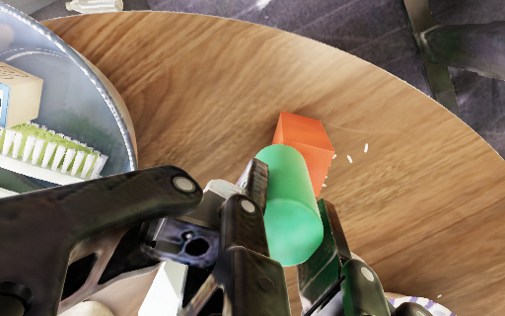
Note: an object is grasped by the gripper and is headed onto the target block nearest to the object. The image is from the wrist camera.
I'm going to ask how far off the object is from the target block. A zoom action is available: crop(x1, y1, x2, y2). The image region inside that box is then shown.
crop(180, 110, 340, 270)
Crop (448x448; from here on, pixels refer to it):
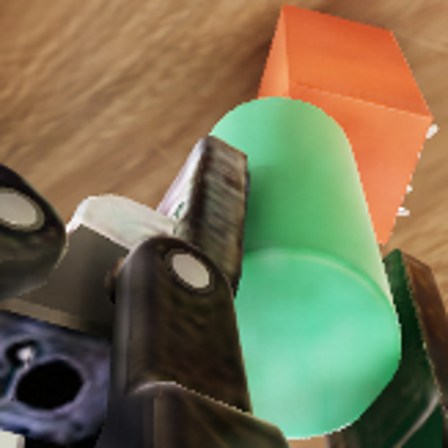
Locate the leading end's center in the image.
(277, 166)
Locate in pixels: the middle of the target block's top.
(339, 166)
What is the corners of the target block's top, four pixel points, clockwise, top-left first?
(288, 79), (435, 117), (387, 246), (249, 211)
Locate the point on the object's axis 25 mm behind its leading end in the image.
(279, 228)
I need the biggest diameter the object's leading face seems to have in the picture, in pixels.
152
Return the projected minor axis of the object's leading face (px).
138
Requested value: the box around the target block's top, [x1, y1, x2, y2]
[249, 79, 435, 246]
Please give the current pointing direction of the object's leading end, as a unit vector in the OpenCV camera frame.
[0.07, -0.37, 0.93]
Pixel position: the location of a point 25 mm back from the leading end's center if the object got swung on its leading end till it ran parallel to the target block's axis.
(279, 229)
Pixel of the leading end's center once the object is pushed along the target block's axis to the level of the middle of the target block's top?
(277, 156)
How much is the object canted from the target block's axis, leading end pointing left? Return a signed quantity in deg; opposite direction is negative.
0
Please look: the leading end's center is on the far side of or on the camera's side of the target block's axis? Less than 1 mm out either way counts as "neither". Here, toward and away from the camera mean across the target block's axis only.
camera's side
